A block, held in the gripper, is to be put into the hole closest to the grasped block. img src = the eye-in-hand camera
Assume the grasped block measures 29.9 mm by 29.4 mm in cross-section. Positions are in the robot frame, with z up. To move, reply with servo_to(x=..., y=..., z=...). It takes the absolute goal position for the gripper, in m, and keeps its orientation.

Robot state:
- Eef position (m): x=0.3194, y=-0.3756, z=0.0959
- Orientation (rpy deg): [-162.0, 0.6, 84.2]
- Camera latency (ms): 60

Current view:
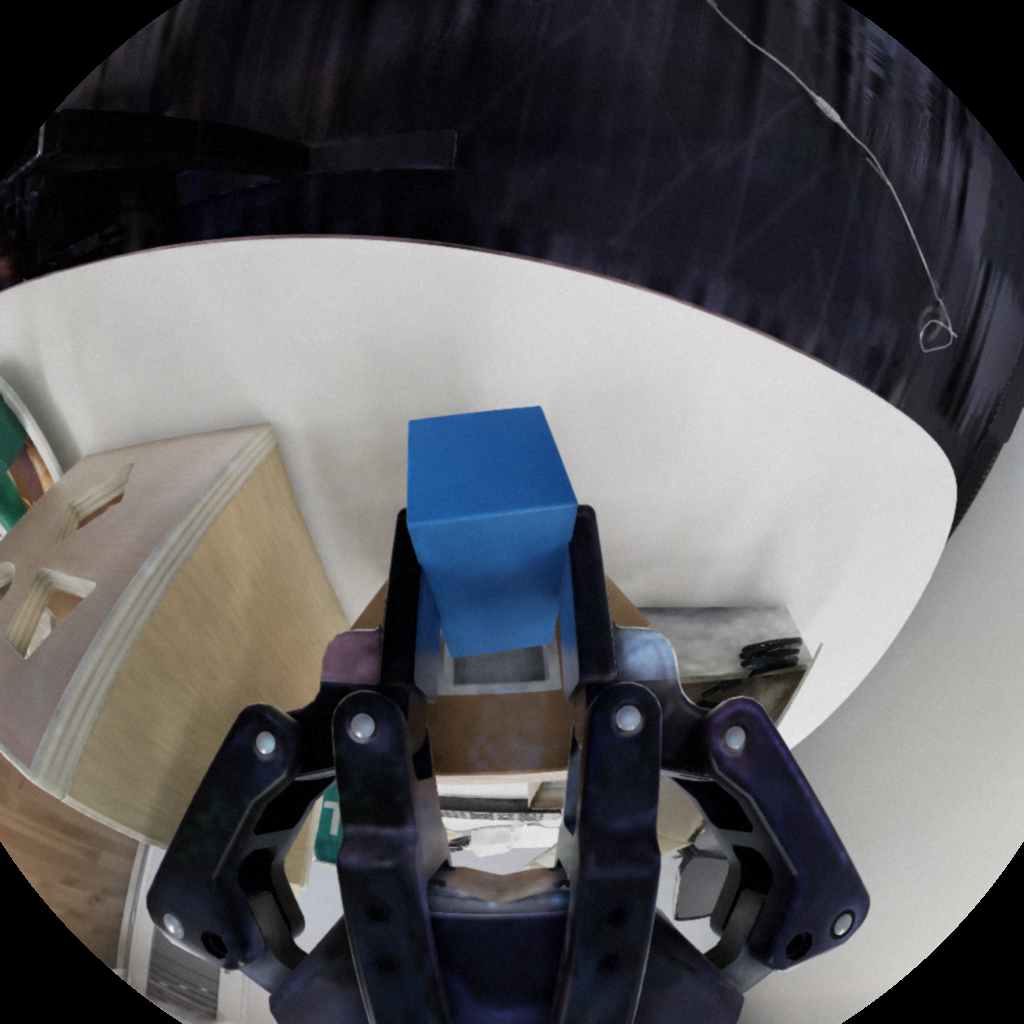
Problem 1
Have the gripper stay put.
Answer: servo_to(x=0.3194, y=-0.3756, z=0.0959)
